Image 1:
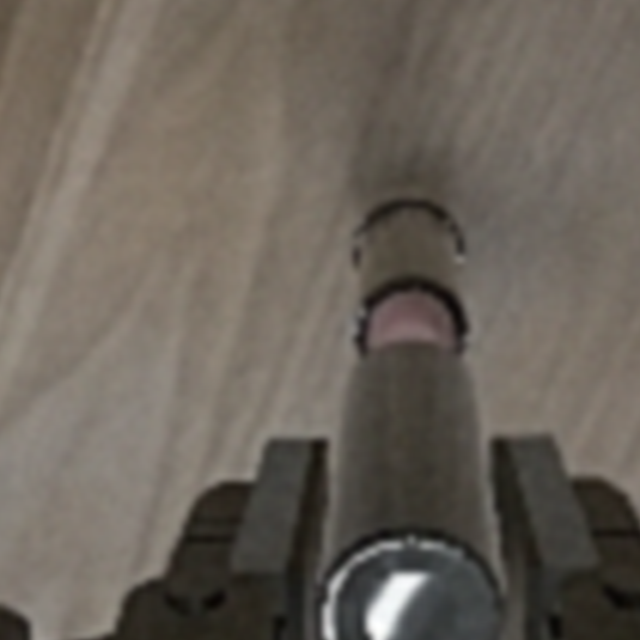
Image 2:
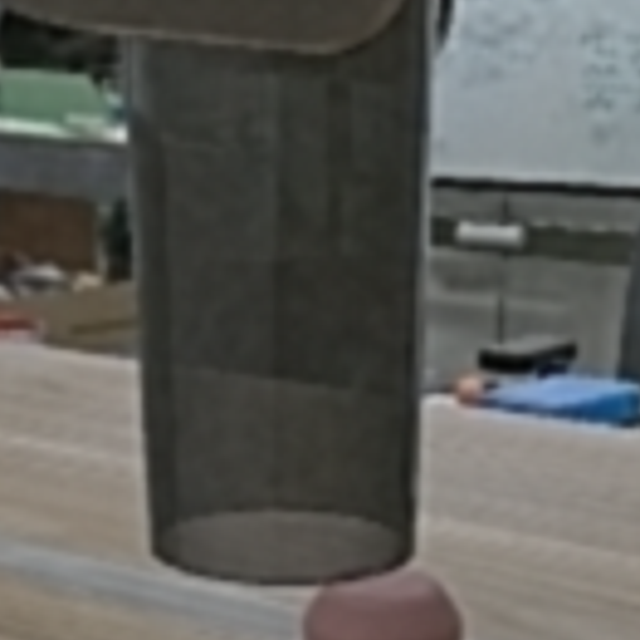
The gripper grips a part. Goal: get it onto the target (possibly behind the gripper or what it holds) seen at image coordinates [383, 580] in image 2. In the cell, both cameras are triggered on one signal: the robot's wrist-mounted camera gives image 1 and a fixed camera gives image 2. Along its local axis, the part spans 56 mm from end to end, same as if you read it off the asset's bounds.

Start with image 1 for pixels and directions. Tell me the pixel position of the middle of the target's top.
(411, 349)
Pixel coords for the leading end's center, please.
(411, 405)
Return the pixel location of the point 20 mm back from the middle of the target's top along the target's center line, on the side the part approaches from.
(413, 404)
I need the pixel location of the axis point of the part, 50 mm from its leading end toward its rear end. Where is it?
(411, 587)
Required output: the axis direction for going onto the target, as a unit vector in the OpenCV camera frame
[0.00, -0.25, 0.97]
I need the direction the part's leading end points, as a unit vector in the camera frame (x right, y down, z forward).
[0.02, -0.24, 0.97]
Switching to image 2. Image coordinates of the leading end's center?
(284, 544)
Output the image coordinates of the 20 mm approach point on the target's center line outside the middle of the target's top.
(388, 277)
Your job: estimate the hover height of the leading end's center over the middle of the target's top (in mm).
2.2 mm
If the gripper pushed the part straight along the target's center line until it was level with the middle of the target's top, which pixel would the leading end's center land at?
(285, 574)
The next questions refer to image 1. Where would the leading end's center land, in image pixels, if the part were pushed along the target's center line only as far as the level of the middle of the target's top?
(411, 399)
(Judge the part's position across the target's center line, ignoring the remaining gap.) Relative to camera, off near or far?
Far
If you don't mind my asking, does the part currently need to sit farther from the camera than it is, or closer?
closer
